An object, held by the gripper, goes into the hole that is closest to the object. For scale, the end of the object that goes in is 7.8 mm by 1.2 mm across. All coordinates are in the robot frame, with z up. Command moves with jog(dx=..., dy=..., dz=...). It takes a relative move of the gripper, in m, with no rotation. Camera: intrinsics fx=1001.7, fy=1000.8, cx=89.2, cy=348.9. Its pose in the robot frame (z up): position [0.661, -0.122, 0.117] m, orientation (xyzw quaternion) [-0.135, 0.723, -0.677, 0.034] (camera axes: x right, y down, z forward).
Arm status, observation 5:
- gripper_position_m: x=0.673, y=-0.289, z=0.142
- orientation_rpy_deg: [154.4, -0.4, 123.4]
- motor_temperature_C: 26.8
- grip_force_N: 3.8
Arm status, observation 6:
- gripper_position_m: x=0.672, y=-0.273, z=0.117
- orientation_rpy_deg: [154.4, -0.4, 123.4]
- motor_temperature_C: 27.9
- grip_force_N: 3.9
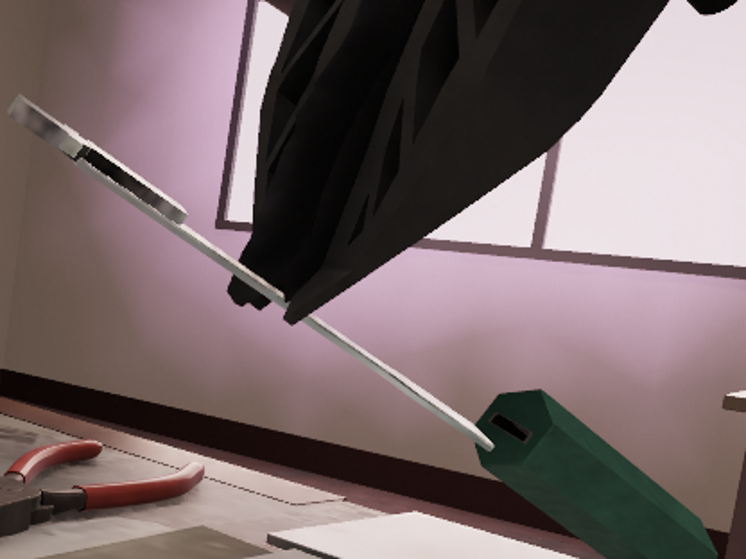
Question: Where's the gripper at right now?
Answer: x=0.672, y=-0.273, z=0.117

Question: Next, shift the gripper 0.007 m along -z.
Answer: jog(dx=0.000, dy=0.000, dz=-0.007)

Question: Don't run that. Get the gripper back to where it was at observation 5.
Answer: jog(dx=0.001, dy=-0.016, dz=0.025)
